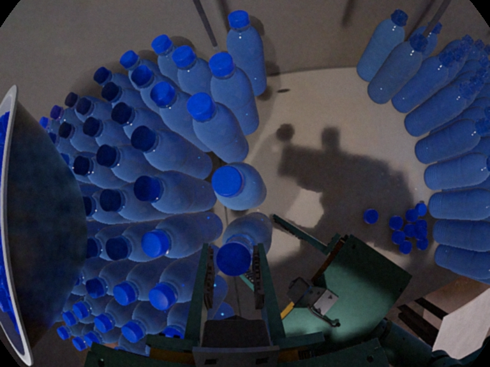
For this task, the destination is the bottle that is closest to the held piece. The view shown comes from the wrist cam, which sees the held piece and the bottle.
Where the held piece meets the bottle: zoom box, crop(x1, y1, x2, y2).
crop(190, 200, 290, 300)
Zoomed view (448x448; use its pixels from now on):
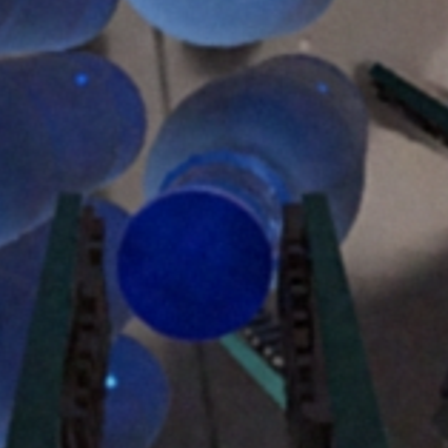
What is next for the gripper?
Swing the held piece's rear end 11 degrees left and 9 degrees down in the image, pivoting on its leading end. Shift the held piece 1.9 mm right and 2.8 mm up in the image. Then guide it straight on.
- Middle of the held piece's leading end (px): (195, 259)
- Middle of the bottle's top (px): (210, 237)
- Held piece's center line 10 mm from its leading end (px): (195, 265)
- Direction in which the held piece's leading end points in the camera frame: [-0.06, 0.25, 0.97]
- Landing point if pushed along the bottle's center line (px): (201, 250)
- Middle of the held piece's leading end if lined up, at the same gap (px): (204, 245)
